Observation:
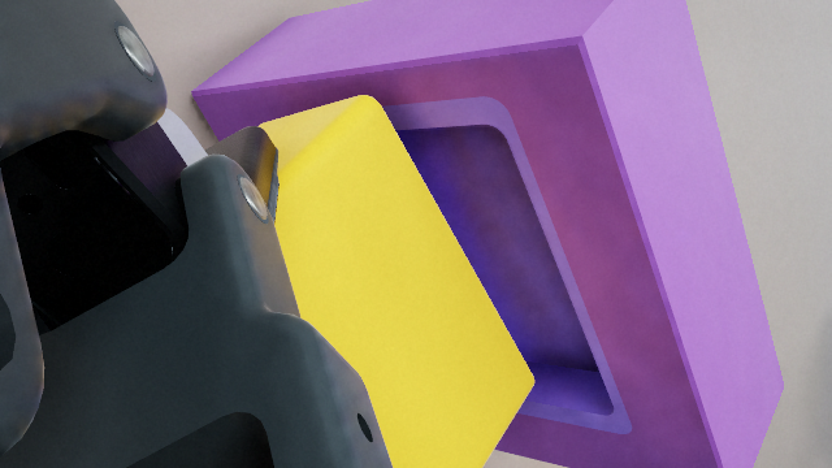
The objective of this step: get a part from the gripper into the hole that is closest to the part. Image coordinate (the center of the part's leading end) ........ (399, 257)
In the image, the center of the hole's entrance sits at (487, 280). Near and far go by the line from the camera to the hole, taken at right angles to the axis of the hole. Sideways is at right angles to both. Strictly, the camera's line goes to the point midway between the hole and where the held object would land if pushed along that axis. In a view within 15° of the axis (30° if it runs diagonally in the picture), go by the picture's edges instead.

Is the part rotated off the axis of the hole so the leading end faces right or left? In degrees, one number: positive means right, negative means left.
-1
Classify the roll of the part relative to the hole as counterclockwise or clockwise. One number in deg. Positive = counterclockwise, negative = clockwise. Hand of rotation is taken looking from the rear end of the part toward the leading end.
6
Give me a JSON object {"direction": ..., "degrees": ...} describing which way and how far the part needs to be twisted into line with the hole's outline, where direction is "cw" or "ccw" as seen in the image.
{"direction": "cw", "degrees": 6}
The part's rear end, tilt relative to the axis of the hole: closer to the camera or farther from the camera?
Closer
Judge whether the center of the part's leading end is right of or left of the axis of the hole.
Left
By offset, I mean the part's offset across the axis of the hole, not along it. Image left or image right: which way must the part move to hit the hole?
Image right
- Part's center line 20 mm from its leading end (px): (335, 332)
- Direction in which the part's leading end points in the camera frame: [0.51, -0.60, 0.61]
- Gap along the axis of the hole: 5.2 mm
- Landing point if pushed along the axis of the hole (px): (415, 239)
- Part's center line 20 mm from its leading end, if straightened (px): (333, 333)
